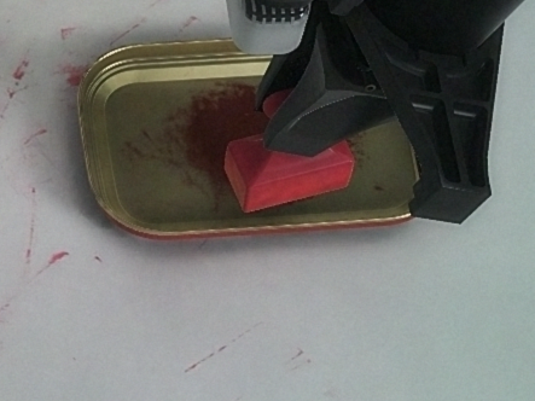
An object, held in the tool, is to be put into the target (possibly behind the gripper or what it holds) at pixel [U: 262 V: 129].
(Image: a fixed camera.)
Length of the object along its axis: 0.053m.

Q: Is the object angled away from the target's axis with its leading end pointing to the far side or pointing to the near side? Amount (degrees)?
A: 0°

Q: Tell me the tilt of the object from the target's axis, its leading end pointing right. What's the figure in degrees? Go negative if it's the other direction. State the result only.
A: 0

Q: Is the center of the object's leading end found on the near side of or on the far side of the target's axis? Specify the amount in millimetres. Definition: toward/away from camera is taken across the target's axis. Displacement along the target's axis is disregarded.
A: 26.2 mm to the near side

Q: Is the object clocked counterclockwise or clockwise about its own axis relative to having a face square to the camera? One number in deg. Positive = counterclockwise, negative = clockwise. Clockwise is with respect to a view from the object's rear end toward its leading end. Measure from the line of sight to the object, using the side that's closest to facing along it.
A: 32

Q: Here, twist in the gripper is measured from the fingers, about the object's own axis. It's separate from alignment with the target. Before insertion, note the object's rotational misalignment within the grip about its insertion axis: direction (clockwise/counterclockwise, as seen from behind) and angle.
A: Counterclockwise, 12°

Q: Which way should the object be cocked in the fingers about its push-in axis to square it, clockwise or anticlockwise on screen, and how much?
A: clockwise, 12°

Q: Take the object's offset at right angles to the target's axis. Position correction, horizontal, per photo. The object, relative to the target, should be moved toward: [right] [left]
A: Left

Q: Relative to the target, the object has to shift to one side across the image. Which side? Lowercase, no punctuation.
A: left

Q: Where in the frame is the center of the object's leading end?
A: x=285, y=177

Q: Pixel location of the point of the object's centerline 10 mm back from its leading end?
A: x=289, y=161

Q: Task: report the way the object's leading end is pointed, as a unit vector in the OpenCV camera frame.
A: [-0.07, 0.57, 0.82]

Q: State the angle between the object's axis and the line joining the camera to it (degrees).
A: 35

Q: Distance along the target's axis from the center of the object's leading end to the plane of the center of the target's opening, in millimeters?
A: 10.7 mm

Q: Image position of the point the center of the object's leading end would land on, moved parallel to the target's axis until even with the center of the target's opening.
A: x=282, y=193
